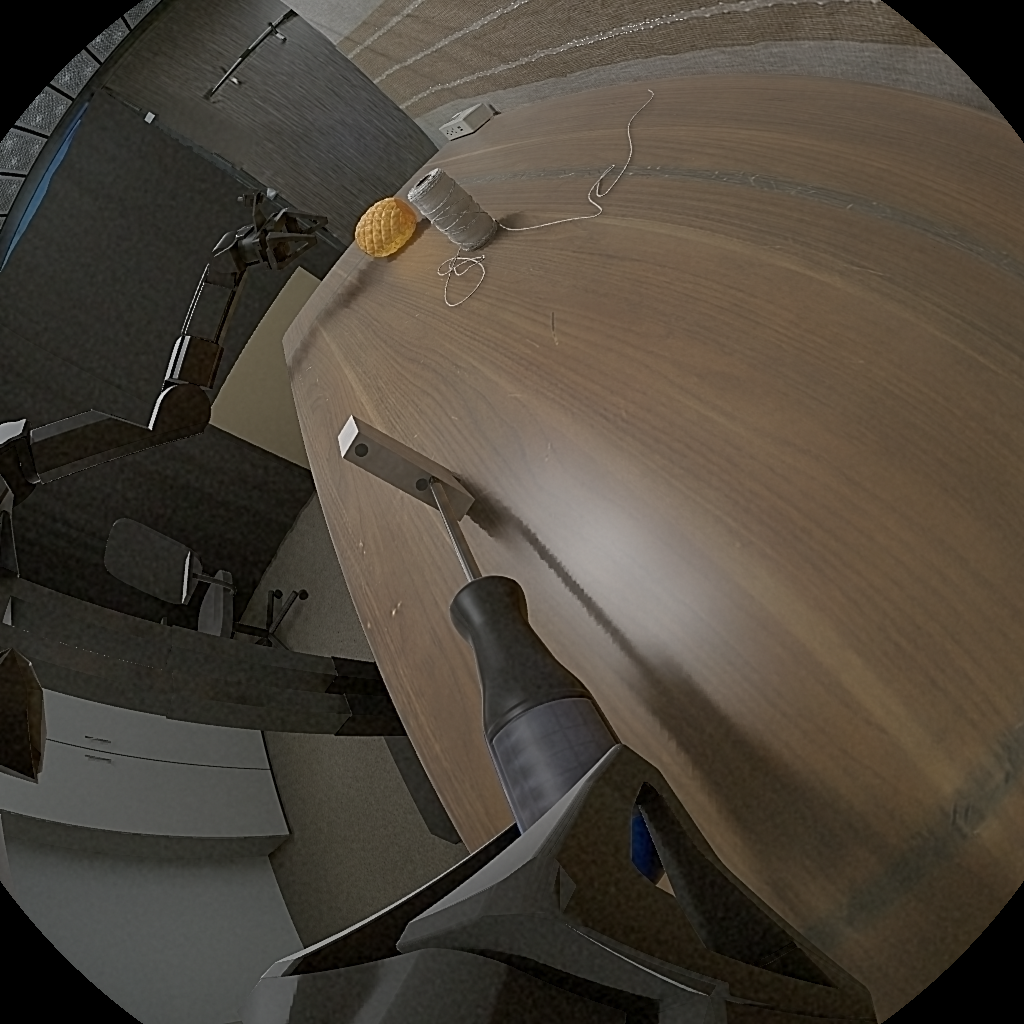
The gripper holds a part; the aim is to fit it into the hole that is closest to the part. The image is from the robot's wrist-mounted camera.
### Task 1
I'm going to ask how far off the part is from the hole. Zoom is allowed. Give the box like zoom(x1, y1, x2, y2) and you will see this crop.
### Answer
zoom(410, 420, 510, 520)
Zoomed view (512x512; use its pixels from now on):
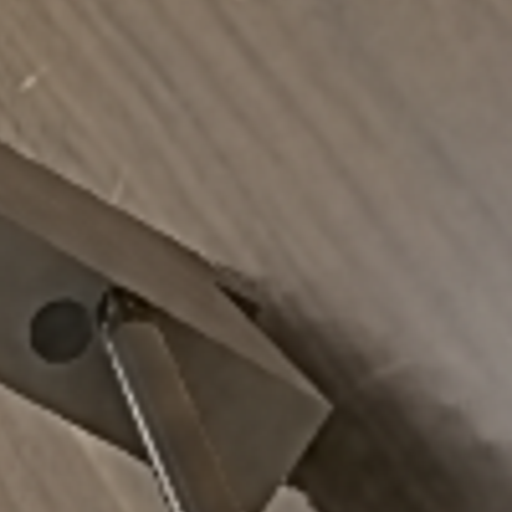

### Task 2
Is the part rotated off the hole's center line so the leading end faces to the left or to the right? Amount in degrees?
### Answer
right, 5°

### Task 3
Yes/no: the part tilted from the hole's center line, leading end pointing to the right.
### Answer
yes

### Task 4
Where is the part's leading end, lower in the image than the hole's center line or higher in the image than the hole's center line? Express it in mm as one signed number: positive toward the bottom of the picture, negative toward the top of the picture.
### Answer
-4.0

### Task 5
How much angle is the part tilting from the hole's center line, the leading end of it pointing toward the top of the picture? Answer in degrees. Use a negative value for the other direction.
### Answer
7

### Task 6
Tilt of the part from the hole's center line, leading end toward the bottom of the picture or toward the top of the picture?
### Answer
up

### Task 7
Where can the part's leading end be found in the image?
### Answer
(112, 289)

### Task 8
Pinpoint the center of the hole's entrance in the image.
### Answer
(61, 331)

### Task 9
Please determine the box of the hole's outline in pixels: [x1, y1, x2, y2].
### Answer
[29, 299, 93, 362]

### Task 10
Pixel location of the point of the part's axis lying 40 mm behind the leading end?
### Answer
(185, 469)

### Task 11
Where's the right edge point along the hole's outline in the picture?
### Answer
(94, 325)

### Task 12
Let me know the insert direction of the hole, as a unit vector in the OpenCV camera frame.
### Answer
[-0.41, -0.38, 0.83]

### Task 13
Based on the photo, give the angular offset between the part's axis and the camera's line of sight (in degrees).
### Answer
27°

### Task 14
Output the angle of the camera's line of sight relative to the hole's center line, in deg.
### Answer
23°

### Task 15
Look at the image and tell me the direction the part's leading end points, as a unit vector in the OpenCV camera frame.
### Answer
[-0.33, -0.50, 0.80]

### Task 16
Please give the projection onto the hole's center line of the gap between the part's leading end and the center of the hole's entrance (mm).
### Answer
0.4 mm

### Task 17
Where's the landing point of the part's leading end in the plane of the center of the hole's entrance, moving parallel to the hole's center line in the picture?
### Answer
(111, 288)

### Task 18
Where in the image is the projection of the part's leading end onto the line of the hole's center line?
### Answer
(62, 332)
